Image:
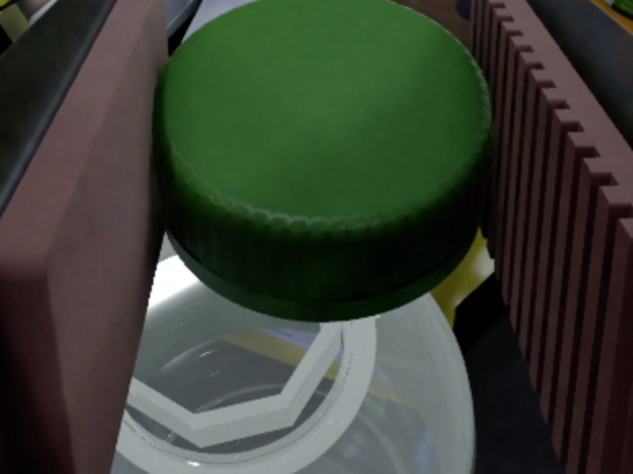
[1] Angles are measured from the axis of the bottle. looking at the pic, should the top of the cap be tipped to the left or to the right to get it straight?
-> left
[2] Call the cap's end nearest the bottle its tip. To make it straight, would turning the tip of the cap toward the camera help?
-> No
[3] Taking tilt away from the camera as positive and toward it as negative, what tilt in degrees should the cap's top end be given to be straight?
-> -17°
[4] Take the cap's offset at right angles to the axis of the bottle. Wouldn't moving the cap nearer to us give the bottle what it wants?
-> Yes
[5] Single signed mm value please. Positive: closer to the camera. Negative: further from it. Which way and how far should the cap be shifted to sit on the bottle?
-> 6.9
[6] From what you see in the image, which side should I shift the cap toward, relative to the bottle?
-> The left
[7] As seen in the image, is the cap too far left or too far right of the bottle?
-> Too far right
